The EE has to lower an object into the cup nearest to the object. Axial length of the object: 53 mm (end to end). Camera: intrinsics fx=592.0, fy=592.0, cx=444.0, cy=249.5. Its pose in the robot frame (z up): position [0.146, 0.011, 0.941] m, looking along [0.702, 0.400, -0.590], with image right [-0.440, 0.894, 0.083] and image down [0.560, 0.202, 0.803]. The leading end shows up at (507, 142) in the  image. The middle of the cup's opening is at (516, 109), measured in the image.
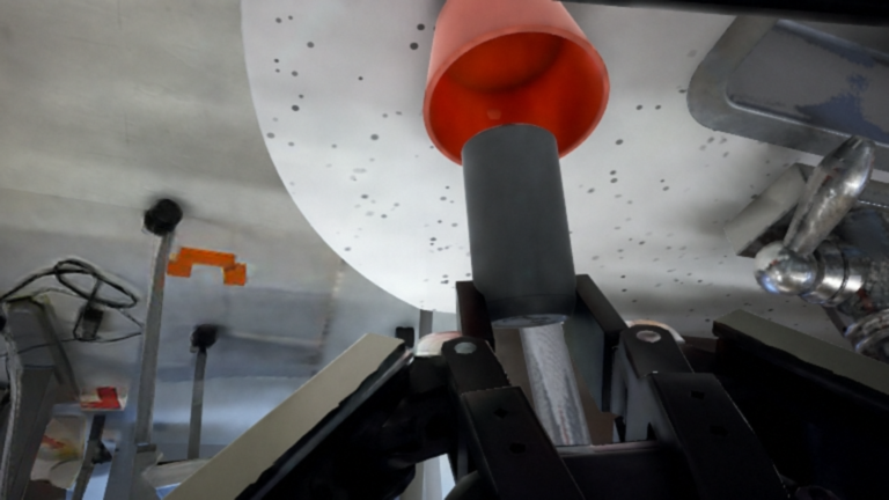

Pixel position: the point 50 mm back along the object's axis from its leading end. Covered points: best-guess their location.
(527, 309)

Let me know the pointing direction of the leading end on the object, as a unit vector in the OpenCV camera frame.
[-0.07, -0.96, 0.28]

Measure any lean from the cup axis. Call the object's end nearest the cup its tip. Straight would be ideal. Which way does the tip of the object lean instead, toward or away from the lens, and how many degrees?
Toward the lens, 19°

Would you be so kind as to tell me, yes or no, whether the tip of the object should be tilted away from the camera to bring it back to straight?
Yes

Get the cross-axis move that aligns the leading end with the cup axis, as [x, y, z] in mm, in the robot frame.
[-2.4, 3.8, 0.0]

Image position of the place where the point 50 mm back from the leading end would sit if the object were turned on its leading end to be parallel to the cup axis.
(537, 285)

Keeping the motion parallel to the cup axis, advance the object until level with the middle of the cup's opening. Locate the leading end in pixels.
(501, 111)

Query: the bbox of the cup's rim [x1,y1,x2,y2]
[429, 32, 603, 170]

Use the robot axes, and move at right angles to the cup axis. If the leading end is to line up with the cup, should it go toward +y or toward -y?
+y

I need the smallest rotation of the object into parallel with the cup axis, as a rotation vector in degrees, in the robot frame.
[9, -18, 0]

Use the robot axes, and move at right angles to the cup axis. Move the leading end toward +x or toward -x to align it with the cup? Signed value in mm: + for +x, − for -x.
-2

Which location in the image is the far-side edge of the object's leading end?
(513, 161)
